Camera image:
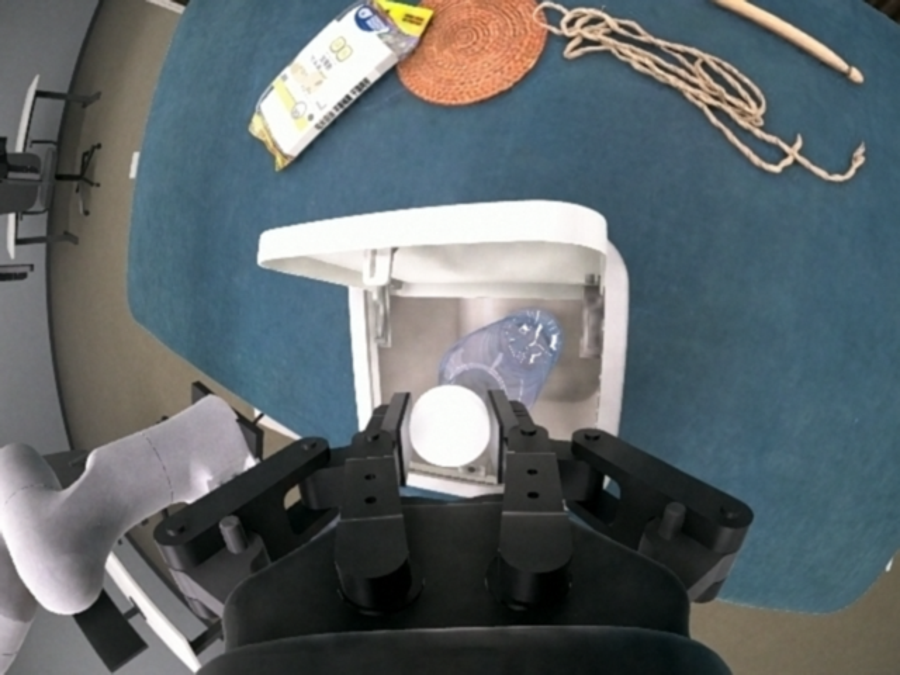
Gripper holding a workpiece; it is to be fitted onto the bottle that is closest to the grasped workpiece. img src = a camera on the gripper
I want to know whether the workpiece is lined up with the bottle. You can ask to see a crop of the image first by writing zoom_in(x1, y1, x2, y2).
zoom_in(370, 320, 540, 490)
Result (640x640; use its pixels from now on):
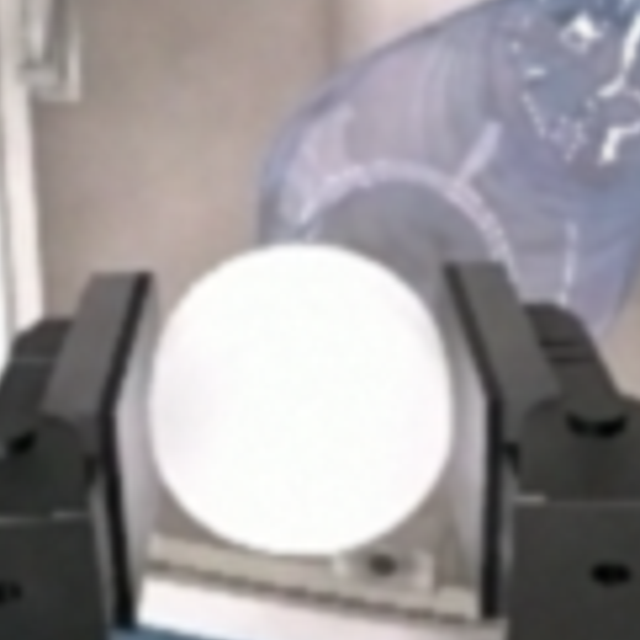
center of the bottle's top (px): [398, 276]
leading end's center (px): [300, 383]
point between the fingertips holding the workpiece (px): [300, 376]
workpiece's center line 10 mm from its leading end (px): [301, 424]
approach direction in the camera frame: [0.37, -0.18, 0.91]
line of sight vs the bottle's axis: 26 deg
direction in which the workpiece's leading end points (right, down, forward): [-0.01, -0.21, 0.98]
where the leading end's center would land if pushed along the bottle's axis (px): [401, 280]
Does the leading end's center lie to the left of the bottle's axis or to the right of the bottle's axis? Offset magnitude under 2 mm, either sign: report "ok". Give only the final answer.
ok
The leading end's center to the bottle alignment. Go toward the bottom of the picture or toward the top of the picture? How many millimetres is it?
up, 0.5 mm
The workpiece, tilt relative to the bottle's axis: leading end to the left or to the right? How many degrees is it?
left, 22 deg
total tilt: 22 deg
